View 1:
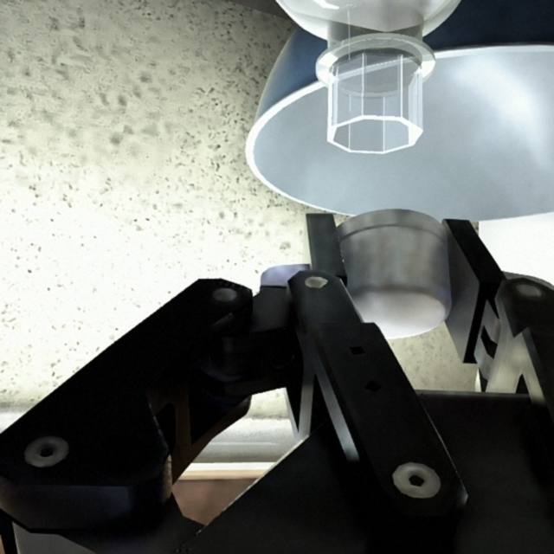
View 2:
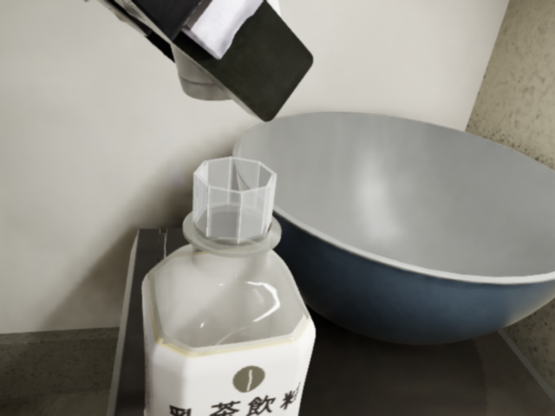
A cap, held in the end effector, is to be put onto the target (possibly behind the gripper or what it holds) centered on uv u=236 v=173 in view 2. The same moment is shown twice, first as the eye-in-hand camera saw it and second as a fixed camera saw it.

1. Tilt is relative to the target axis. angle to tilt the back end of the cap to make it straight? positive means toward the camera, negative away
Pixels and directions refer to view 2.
-10°
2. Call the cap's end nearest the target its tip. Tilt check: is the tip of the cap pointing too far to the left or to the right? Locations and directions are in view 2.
right
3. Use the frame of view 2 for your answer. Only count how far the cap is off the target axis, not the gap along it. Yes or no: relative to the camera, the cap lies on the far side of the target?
Yes
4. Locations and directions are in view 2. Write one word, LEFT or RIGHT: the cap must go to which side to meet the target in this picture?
RIGHT
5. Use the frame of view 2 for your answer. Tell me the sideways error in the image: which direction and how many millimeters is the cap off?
Left, 2.4 mm
